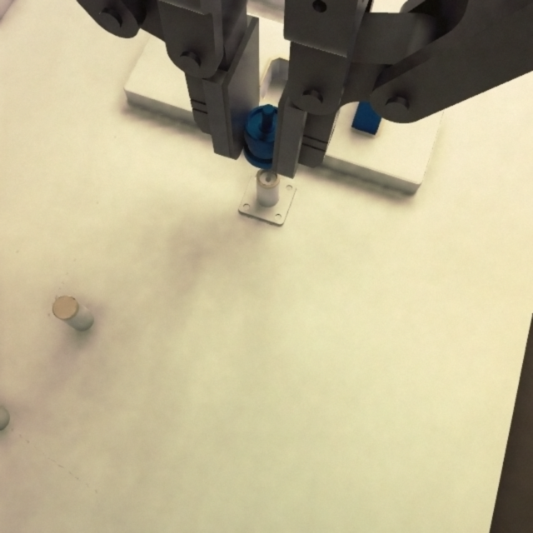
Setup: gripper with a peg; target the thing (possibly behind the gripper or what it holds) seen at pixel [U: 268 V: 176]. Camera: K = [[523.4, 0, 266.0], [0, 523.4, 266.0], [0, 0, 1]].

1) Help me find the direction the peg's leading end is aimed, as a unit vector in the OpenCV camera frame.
[-0.04, 0.34, 0.94]
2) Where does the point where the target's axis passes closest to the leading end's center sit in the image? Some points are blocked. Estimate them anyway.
(269, 162)
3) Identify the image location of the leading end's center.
(264, 150)
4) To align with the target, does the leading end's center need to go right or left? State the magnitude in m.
right, 0.002 m
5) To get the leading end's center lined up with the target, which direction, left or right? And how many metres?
right, 0.002 m
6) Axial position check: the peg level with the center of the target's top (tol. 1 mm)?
no
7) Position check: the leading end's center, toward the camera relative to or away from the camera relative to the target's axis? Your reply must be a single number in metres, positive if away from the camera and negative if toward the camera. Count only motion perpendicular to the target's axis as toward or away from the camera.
+0.004
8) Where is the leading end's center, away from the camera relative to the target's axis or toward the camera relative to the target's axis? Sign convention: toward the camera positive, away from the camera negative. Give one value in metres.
-0.004
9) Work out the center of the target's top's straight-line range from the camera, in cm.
17.8 cm
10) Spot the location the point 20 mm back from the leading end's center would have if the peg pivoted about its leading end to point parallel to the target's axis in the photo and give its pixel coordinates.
(266, 113)
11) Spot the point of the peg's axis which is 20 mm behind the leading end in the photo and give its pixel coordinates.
(267, 112)
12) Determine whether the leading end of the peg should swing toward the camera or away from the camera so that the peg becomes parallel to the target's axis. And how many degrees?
away, 1.0°
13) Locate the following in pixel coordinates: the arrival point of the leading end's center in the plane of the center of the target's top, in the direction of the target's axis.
(264, 165)
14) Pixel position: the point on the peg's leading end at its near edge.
(263, 170)
